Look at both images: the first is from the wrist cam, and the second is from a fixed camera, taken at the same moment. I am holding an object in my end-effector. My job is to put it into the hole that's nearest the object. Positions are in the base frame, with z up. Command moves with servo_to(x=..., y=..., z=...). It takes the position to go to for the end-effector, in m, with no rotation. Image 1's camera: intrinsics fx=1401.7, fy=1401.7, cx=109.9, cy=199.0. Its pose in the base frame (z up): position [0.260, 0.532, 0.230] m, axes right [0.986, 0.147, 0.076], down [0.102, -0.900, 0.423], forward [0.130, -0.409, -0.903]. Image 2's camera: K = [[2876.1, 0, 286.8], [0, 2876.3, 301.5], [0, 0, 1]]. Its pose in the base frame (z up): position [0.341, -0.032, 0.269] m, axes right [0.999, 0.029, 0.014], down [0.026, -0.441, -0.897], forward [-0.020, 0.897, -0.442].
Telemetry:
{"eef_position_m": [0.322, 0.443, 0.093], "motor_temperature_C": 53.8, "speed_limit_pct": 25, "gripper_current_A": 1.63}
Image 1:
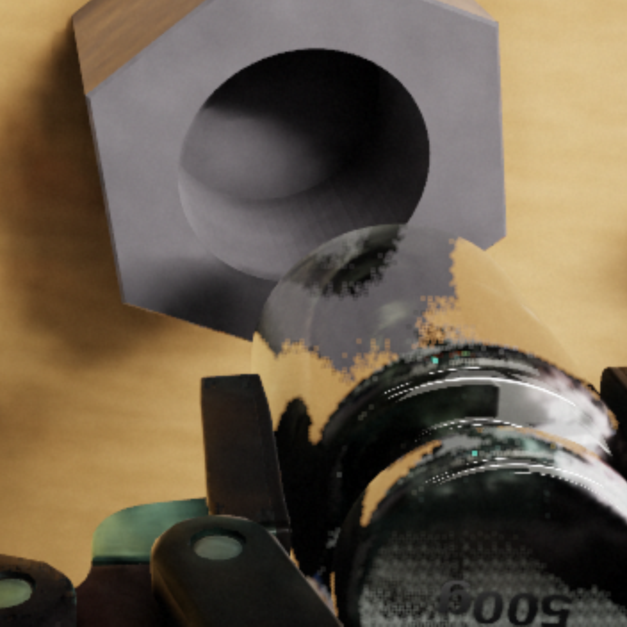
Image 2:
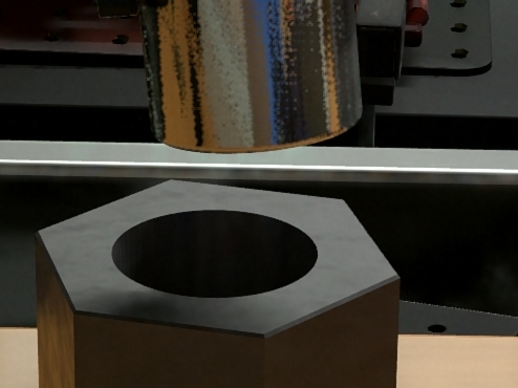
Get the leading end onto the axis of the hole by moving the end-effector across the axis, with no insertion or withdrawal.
servo_to(x=0.314, y=0.456, z=0.093)
